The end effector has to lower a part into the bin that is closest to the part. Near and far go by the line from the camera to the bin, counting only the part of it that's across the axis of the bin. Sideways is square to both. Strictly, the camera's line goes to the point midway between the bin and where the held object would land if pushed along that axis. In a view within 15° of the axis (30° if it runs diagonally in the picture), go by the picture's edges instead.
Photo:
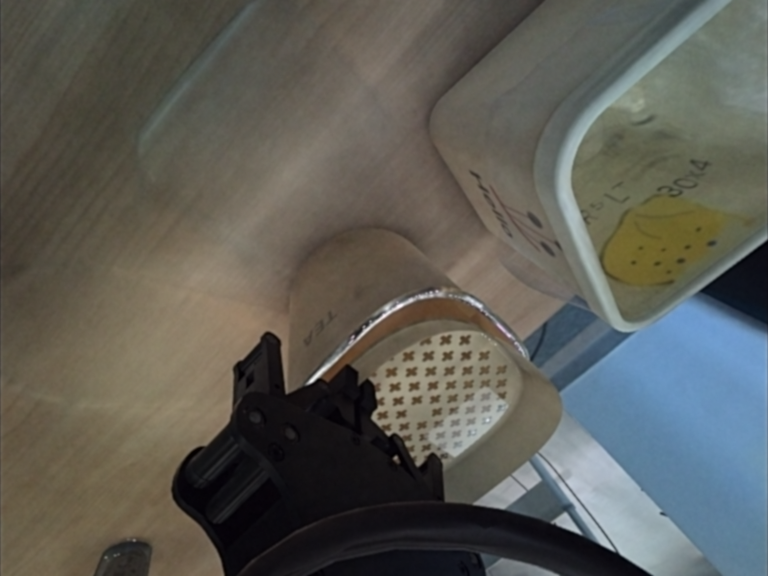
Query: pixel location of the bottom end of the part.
(418, 411)

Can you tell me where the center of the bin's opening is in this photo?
(417, 403)

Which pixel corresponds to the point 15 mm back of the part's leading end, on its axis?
(427, 432)

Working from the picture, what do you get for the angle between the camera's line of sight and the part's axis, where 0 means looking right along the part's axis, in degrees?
52.2

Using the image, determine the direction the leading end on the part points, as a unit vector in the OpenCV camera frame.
[-0.24, -0.47, 0.85]

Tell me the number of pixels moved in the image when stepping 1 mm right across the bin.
1.6

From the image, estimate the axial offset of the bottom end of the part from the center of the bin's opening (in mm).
10

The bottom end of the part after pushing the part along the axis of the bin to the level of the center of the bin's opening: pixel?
(412, 399)

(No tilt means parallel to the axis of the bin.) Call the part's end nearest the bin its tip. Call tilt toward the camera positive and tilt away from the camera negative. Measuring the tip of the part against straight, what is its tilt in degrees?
-2.8°

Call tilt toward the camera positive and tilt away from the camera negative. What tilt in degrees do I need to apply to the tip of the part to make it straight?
+2.8°

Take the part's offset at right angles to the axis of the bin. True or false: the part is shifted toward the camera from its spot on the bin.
True

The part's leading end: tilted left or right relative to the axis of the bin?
right

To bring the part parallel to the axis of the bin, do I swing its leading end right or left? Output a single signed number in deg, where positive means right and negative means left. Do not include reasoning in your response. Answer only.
-2.5
